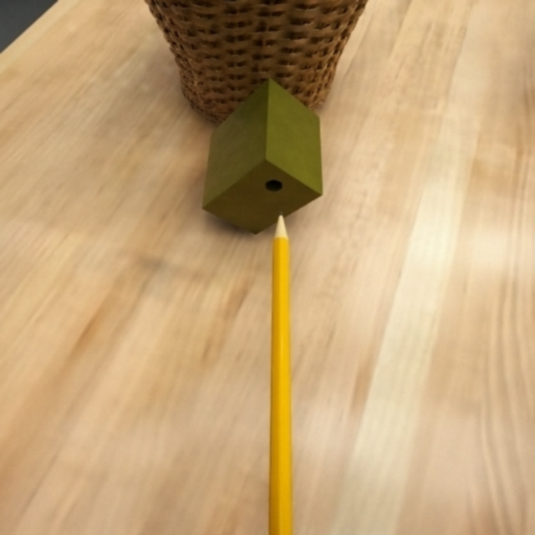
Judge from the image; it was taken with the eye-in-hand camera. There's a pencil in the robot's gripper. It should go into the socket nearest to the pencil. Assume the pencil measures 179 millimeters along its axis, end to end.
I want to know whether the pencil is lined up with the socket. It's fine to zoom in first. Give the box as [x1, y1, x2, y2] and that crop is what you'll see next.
[230, 110, 390, 270]
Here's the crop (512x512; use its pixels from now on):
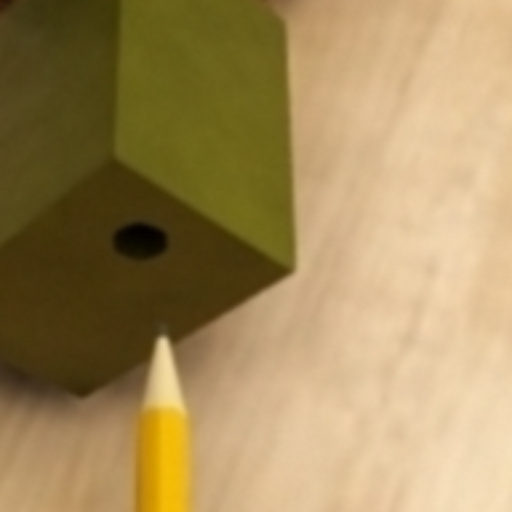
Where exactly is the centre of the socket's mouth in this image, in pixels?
x=140, y=241
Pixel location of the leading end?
x=162, y=324
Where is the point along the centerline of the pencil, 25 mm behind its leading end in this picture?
x=162, y=462
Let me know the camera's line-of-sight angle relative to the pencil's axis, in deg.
48.5°
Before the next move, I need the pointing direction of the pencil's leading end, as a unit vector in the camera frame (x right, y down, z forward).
[0.02, -0.83, 0.55]
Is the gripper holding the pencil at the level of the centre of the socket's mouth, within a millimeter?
No
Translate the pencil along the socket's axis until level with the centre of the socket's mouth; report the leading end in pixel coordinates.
x=164, y=215
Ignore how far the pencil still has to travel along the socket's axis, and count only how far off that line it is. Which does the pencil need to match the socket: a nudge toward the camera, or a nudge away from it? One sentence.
It needs a nudge away from the camera.
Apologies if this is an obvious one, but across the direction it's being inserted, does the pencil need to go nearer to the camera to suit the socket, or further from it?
further
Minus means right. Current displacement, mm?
-4 mm
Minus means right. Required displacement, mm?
4 mm
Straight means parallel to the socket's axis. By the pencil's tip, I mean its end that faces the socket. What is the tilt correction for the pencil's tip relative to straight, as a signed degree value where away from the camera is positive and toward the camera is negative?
-6.2°
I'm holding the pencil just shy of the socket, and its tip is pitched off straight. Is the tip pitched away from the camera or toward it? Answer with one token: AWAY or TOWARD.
AWAY
